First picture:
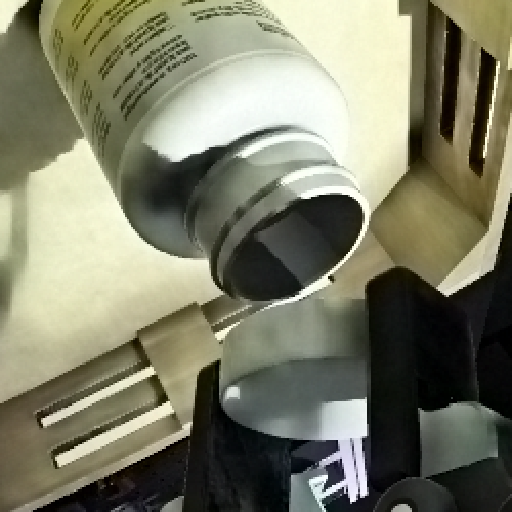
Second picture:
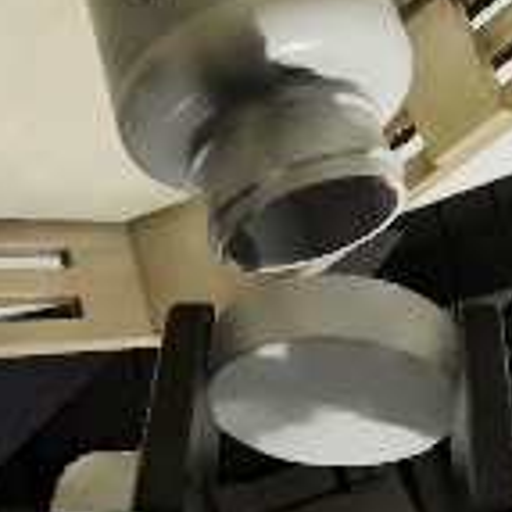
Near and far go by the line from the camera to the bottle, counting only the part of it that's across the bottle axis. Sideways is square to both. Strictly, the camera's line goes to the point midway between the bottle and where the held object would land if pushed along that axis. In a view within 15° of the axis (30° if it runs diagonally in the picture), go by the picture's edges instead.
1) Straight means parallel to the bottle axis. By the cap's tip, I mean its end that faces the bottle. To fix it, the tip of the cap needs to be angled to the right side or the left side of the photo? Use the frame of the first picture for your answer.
It needs to be angled to the left side.
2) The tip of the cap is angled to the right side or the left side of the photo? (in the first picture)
It is angled to the right side.
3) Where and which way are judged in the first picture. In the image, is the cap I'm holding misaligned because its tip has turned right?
Yes
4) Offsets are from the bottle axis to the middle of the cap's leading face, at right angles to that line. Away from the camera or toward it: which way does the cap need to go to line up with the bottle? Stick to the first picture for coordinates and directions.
away
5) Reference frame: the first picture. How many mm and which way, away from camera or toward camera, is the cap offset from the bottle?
3.1 mm toward the camera.
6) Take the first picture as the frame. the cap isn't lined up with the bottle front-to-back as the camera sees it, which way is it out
forward, toward the camera
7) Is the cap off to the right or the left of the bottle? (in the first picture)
It's off to the left.
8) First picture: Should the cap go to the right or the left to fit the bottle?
It should go to the right.
